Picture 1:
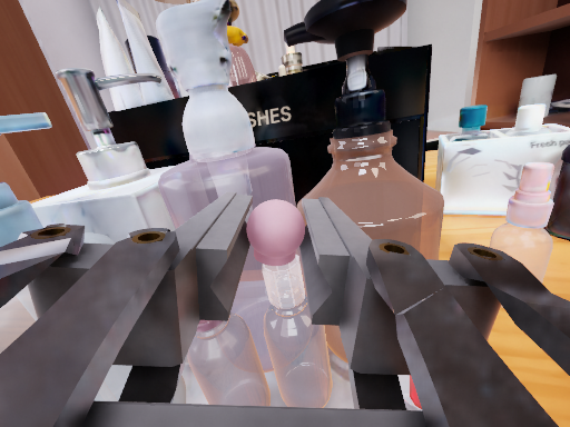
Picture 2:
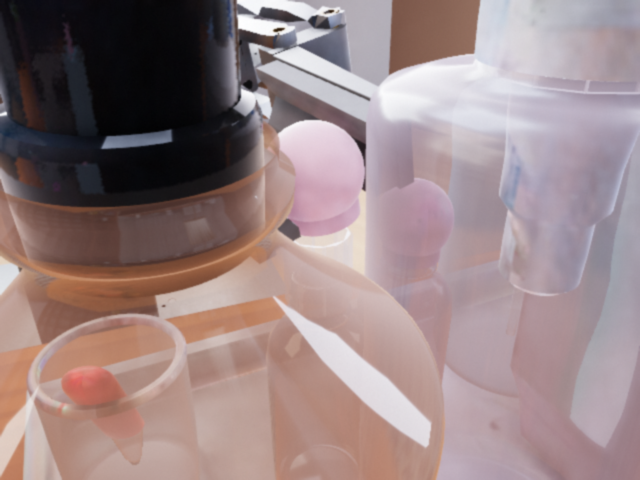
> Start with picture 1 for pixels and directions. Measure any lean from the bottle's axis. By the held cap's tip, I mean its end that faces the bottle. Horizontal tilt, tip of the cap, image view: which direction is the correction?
Right
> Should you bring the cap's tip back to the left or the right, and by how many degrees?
The right, 13°
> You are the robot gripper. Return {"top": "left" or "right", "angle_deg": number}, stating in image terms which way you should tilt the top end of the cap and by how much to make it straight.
{"top": "left", "angle_deg": 13}
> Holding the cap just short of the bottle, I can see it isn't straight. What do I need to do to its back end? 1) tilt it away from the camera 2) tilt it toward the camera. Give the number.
1
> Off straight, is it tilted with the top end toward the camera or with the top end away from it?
Top toward
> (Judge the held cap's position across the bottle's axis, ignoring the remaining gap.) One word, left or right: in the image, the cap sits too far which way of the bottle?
left
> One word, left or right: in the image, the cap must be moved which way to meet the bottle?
right
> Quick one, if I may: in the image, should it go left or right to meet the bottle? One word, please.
right
